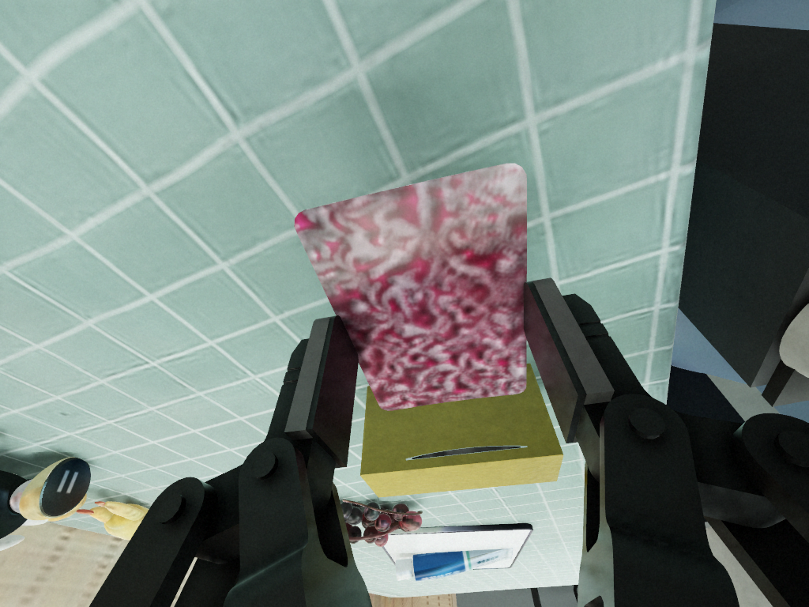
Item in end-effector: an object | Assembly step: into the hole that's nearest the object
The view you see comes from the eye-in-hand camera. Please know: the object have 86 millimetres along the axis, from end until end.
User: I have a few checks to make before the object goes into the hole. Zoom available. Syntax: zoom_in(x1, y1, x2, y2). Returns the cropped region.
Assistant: zoom_in(250, 90, 650, 490)
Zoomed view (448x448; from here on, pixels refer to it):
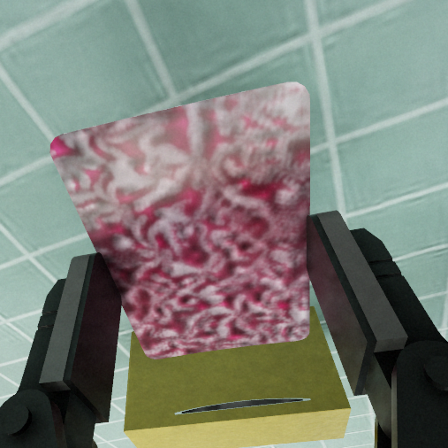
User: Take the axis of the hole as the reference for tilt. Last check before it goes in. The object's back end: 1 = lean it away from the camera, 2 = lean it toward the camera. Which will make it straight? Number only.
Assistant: 2
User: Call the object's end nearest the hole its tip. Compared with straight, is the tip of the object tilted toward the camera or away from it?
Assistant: The tip is tilted 4.2° toward the camera.
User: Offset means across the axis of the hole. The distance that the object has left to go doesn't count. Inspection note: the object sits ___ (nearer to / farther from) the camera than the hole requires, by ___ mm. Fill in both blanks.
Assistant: Nearer to, 8 mm
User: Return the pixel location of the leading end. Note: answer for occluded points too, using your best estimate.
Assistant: (226, 349)
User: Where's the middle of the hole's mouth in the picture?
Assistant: (240, 404)
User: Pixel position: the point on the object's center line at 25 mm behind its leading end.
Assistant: (215, 302)
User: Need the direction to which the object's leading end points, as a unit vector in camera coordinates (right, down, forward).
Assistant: [0.22, 0.76, 0.61]
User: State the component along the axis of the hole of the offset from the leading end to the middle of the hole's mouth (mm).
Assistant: 65 mm
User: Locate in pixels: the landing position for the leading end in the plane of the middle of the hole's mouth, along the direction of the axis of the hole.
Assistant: (243, 420)
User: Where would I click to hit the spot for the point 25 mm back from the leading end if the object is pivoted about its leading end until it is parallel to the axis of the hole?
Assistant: (216, 307)
